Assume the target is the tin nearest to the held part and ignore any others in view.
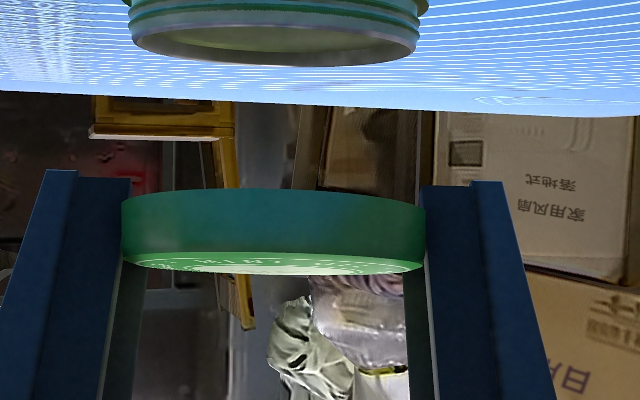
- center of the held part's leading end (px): [275, 212]
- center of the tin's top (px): [275, 50]
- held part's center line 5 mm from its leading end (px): [274, 244]
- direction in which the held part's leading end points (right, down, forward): [0.02, -0.99, 0.15]
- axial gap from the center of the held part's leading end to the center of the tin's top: 2.40 cm
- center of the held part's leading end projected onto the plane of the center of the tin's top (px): [278, 55]
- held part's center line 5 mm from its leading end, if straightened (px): [275, 244]

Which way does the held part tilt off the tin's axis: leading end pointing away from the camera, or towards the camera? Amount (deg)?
12 degrees away

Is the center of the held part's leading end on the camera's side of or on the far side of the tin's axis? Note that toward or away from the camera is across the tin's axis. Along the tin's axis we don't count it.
far side

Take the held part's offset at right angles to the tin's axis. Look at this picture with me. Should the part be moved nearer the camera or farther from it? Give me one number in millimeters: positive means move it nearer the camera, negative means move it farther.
+4.6 mm
